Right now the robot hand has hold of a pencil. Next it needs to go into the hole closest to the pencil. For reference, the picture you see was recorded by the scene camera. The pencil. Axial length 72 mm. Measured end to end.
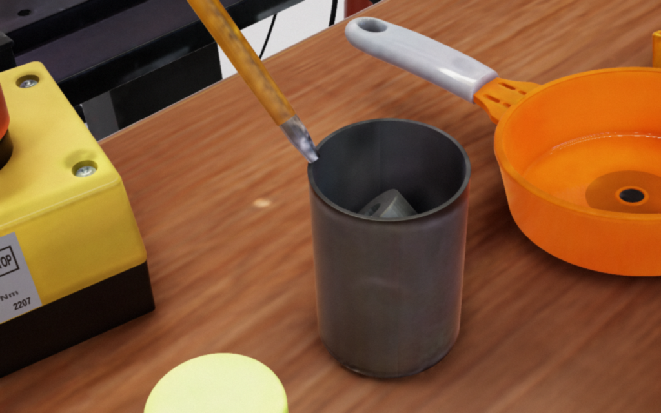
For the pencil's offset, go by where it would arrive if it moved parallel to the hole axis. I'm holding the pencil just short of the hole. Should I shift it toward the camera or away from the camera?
I should shift it away from the camera.
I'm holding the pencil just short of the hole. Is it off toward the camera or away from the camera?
It's off toward the camera.
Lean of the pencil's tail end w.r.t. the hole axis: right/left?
Right
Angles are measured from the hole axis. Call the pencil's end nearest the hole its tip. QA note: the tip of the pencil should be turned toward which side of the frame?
Right
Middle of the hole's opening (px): [370, 211]
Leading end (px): [315, 159]
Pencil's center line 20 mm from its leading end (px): [270, 96]
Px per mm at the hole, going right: 3.7
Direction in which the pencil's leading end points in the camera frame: [0.57, 0.80, 0.21]
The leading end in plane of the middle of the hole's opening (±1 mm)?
No
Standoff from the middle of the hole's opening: 22 mm
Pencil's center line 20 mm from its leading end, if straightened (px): [264, 102]
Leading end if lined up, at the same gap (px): [317, 152]
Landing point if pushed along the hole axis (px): [369, 220]
